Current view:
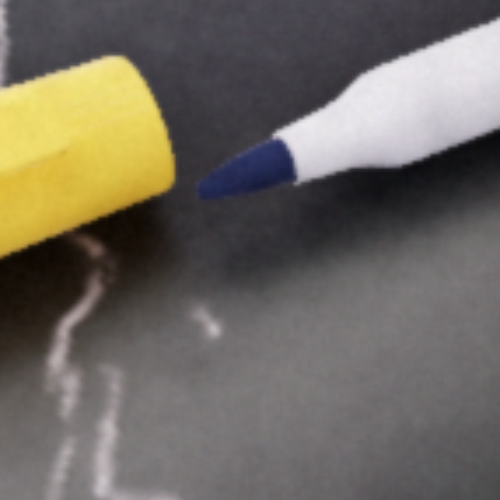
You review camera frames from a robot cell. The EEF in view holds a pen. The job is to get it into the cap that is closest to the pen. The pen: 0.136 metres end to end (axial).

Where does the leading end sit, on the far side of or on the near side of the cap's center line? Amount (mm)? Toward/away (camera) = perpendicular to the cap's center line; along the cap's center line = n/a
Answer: near side, 4.8 mm
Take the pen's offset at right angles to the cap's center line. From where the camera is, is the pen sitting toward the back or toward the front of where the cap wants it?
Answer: front
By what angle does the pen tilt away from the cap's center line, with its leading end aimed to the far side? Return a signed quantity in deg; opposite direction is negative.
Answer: -1
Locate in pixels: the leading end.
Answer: (196, 193)
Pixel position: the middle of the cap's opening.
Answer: (141, 123)
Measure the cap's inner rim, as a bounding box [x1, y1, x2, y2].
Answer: [113, 64, 170, 180]
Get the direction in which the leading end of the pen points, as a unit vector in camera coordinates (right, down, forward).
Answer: [-0.80, 0.39, -0.46]
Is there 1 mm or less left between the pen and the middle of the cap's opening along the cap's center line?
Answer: yes
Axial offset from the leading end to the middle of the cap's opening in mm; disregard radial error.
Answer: 0.4 mm
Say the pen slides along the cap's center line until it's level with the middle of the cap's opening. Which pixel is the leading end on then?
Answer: (191, 195)
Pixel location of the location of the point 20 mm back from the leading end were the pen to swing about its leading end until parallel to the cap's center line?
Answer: (421, 106)
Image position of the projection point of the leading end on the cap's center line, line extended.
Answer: (146, 121)
